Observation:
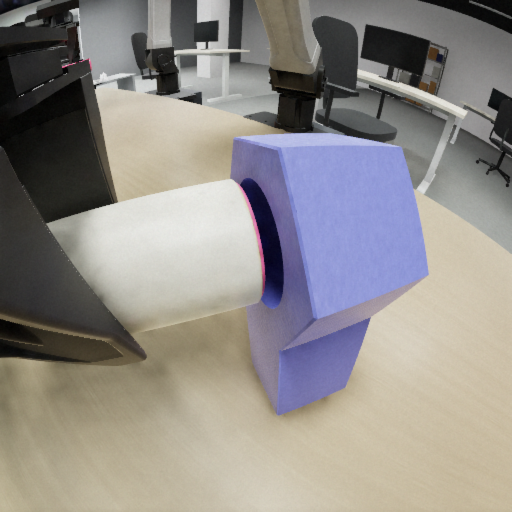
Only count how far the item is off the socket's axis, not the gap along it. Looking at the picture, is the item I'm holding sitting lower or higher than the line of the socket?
higher
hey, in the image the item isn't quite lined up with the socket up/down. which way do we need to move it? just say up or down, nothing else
down
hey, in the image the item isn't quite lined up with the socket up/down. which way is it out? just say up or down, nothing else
up
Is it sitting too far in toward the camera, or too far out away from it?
Too far out away from it
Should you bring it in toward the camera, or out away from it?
In toward the camera
